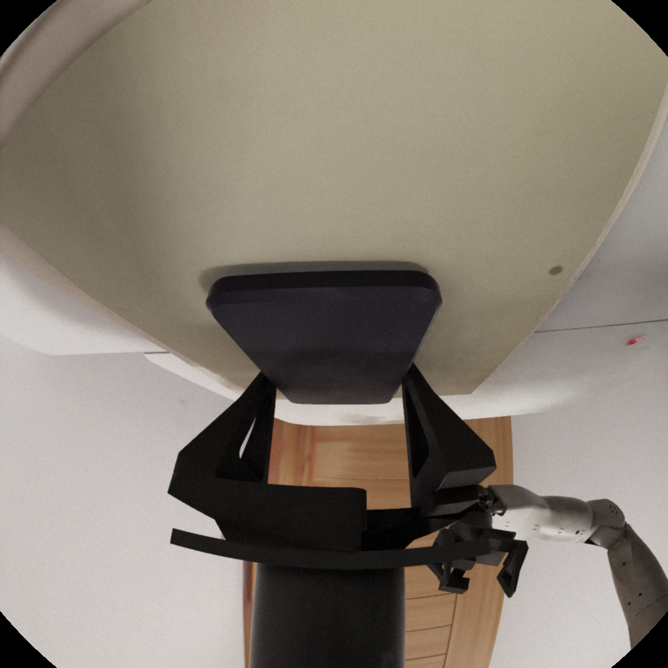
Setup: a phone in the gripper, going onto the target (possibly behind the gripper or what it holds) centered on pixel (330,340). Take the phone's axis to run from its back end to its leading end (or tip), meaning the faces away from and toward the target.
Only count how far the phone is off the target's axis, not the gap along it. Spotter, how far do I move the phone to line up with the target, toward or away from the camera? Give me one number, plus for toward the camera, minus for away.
+13 mm

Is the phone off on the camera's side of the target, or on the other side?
the other side

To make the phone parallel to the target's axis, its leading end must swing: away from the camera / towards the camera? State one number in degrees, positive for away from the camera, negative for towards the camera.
-1

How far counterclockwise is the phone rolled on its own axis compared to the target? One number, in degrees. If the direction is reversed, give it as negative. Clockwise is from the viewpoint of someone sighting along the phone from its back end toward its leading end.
-8

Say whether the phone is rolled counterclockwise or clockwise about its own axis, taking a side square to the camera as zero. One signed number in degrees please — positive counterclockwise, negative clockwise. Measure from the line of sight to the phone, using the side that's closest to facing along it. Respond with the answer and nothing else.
+4

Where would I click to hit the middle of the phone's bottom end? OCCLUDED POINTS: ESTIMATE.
(333, 357)

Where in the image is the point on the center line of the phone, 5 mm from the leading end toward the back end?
(333, 367)

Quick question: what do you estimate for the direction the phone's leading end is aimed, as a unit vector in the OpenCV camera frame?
[0.02, -0.91, 0.42]

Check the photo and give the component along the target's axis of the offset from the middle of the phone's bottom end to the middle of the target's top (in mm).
3

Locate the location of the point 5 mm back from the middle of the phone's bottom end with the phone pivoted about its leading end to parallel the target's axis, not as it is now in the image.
(333, 367)

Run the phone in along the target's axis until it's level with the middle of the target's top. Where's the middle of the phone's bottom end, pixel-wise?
(334, 350)
